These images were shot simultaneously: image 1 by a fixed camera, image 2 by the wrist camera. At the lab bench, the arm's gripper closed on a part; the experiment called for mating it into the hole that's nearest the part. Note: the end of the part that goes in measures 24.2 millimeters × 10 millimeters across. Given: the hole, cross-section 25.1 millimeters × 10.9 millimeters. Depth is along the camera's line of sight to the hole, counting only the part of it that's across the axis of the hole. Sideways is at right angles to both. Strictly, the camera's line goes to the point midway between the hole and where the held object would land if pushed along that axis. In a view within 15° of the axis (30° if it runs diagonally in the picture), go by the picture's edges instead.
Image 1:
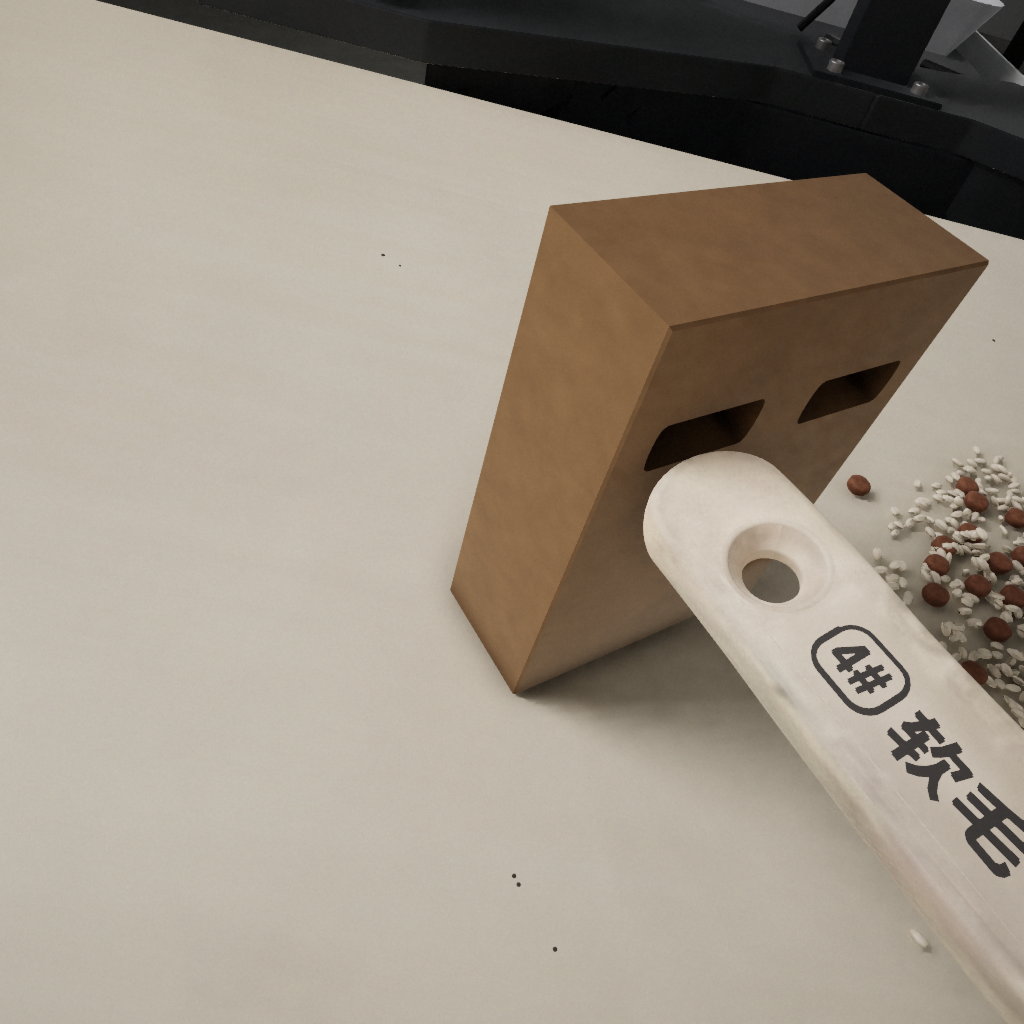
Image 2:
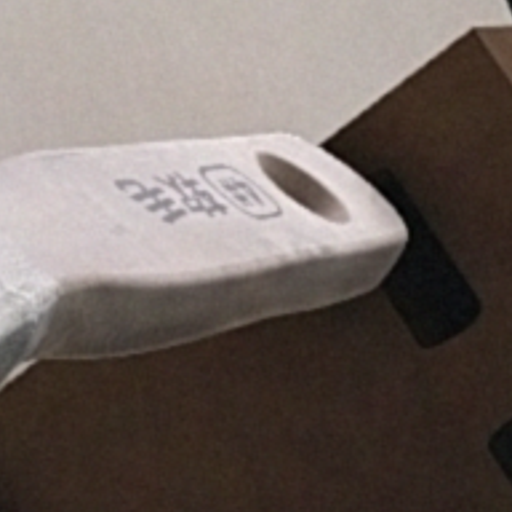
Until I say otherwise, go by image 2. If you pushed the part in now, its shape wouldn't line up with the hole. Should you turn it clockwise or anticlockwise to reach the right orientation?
Turn it clockwise.

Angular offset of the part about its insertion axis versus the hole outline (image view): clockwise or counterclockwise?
counterclockwise

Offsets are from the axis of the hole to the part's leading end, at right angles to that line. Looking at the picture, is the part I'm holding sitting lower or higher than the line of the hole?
higher

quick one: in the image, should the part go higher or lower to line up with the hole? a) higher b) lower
b

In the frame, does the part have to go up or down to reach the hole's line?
It has to go down in the frame.

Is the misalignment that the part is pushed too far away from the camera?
Yes

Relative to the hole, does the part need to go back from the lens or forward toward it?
Forward toward the lens, 4.2 mm.
